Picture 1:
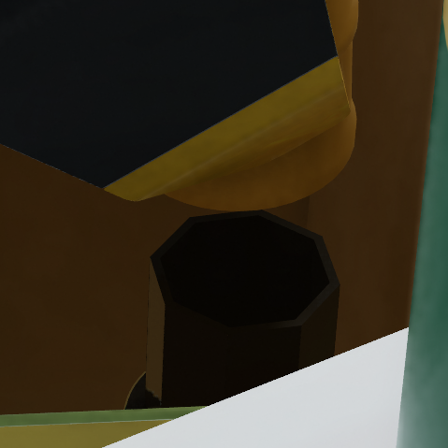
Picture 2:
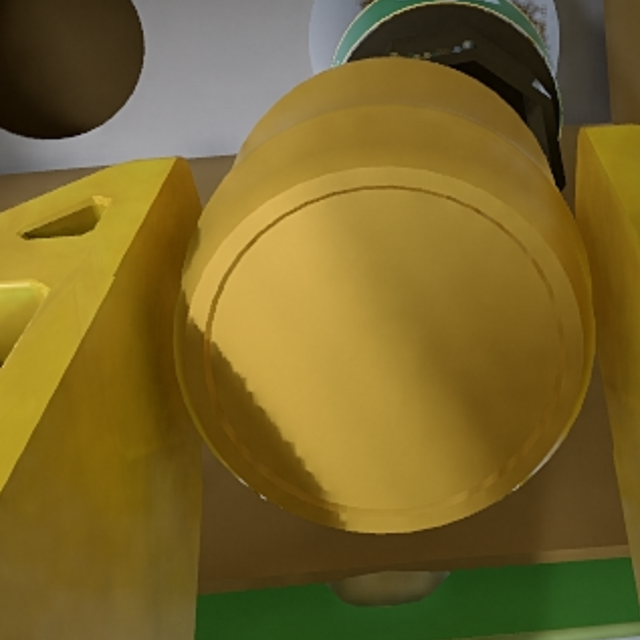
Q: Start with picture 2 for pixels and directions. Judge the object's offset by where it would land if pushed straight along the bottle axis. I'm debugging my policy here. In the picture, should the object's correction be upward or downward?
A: Upward
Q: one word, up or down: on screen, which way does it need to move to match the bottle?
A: up
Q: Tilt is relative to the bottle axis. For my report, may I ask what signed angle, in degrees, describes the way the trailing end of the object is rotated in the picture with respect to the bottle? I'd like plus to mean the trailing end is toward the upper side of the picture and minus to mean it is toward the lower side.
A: -3.2°
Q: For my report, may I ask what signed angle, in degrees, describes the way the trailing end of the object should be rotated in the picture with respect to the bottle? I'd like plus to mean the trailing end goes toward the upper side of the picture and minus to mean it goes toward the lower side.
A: +3.2°
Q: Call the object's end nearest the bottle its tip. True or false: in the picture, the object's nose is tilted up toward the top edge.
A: True
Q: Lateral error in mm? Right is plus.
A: -6.8 mm
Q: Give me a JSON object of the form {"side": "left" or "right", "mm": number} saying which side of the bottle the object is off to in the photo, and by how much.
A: {"side": "left", "mm": 6.8}
